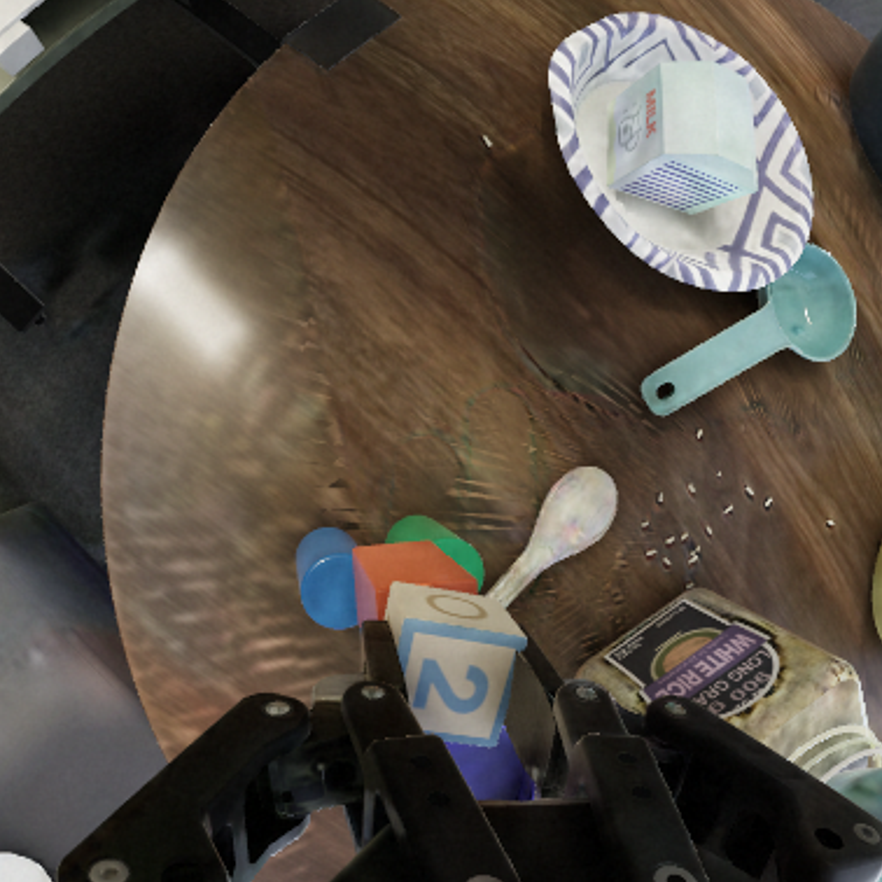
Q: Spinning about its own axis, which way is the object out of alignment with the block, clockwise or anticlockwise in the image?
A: It's out clockwise.
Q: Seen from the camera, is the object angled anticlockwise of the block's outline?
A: No
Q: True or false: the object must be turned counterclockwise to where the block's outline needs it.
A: True
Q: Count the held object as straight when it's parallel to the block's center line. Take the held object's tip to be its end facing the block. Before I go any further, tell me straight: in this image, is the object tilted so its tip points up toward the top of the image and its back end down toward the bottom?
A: Yes
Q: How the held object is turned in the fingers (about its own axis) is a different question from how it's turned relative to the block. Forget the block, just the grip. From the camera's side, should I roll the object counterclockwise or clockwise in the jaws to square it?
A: counterclockwise
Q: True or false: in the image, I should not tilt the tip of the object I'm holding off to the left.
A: False
